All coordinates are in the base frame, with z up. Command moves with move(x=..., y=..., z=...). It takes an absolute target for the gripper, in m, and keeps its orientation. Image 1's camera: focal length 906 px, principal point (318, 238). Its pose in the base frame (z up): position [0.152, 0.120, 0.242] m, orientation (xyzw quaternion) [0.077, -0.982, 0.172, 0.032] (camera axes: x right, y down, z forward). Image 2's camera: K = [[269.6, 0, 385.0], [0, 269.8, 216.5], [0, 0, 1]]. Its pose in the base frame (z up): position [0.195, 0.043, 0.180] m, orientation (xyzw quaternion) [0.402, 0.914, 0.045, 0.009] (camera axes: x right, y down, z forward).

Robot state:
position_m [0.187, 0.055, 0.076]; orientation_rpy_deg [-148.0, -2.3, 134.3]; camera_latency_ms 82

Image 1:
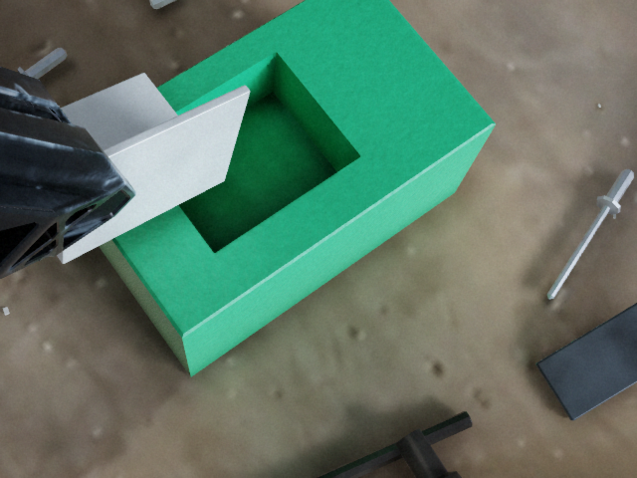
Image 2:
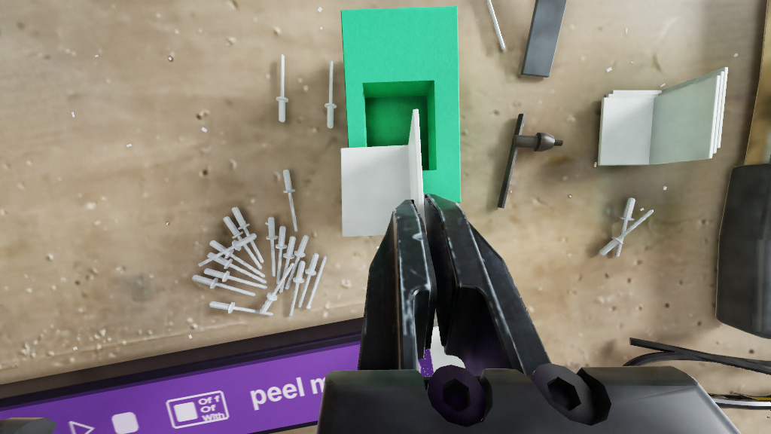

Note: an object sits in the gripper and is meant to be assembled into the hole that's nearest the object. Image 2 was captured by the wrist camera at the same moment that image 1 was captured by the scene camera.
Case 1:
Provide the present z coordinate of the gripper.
0.076 m
